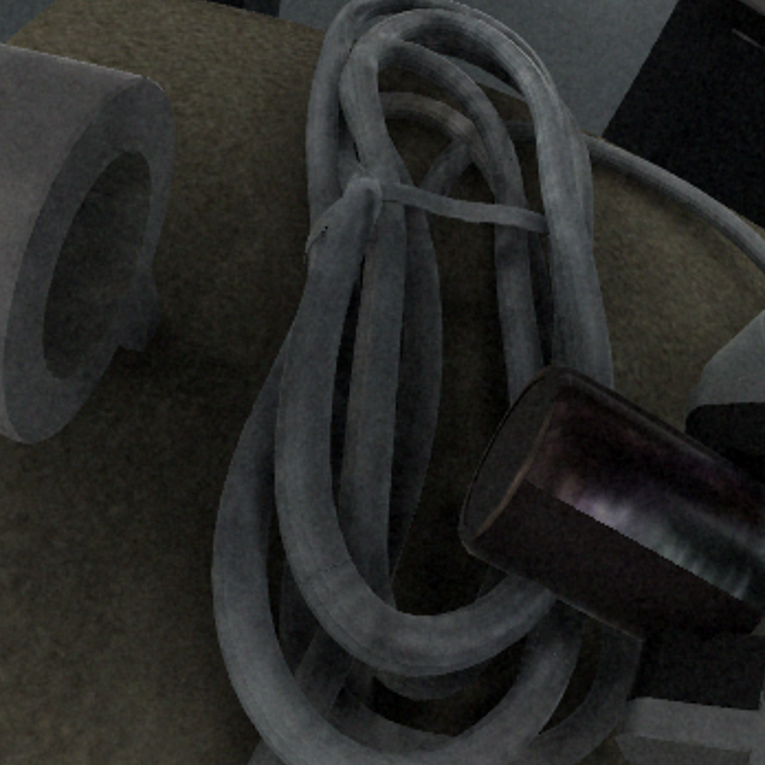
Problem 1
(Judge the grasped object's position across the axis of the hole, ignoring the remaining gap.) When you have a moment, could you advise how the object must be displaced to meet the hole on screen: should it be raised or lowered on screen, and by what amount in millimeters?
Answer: Raised, 4.3 mm

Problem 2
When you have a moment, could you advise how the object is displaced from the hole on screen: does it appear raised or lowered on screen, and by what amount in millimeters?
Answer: Lowered, 4.3 mm

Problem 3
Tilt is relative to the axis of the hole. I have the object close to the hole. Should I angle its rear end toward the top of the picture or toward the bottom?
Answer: Top

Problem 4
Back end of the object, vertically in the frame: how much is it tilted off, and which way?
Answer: 7°, down

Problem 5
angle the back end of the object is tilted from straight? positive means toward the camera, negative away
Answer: +5°

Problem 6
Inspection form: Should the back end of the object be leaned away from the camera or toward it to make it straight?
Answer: The back end should be leaned 5° away from the camera.

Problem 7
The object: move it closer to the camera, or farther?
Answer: Closer

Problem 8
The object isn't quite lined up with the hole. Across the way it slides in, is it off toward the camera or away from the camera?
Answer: away
